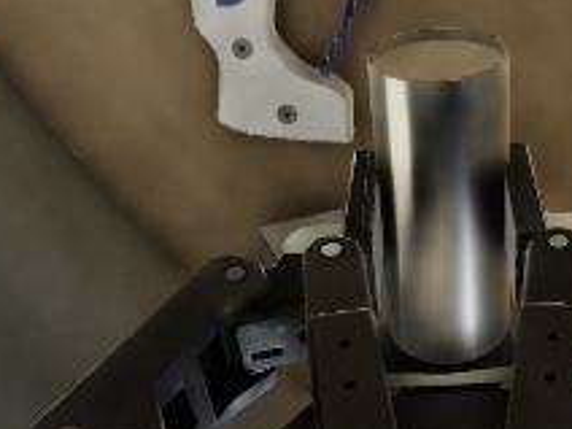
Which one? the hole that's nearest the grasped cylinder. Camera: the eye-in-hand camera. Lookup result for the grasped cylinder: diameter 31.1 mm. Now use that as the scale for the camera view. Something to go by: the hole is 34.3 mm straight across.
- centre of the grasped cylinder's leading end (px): (448, 324)

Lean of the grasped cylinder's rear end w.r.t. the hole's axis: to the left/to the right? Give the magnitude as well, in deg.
0.0°
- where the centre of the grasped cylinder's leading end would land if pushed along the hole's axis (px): (449, 343)
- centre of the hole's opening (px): (440, 348)

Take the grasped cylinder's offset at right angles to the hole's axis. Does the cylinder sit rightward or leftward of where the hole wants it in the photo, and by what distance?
Rightward, 2.5 mm

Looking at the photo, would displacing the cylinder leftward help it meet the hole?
Yes

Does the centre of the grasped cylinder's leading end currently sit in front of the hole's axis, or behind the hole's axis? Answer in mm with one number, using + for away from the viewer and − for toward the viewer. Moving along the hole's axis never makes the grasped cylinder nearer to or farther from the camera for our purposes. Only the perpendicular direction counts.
1.8
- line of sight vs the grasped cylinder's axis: 49.4°
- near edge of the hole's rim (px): (441, 388)
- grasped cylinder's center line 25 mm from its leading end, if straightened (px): (445, 243)

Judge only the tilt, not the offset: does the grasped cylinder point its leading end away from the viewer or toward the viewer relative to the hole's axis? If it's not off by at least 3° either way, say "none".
away

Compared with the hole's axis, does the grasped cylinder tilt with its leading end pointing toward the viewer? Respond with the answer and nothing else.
no
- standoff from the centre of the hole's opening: 6.4 mm
